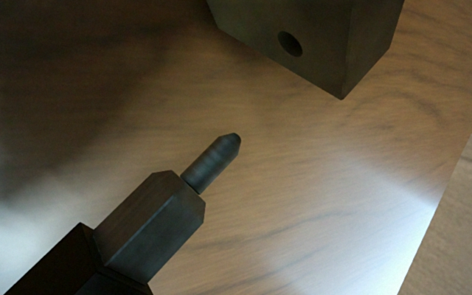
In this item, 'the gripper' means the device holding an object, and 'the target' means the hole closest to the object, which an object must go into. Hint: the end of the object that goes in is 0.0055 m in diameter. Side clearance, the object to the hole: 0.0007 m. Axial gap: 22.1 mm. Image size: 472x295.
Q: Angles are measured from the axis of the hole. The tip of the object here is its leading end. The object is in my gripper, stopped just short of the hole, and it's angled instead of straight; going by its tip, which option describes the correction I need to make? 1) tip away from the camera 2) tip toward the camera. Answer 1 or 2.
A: 2
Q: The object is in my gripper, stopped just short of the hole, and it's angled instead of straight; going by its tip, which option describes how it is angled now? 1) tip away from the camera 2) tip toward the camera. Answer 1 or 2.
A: 1
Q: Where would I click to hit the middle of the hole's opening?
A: (289, 44)
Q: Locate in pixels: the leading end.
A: (238, 135)
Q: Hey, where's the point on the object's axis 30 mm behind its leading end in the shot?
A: (126, 250)
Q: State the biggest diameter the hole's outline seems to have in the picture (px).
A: 32 px
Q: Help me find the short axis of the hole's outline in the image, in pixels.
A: 16 px
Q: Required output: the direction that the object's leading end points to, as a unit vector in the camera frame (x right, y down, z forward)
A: [0.68, -0.70, 0.22]
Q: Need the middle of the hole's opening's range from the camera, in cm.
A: 6.6 cm
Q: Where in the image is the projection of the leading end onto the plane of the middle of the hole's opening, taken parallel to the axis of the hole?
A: (308, 60)
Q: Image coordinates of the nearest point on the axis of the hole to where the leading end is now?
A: (219, 118)
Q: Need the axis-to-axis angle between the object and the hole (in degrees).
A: 7 deg
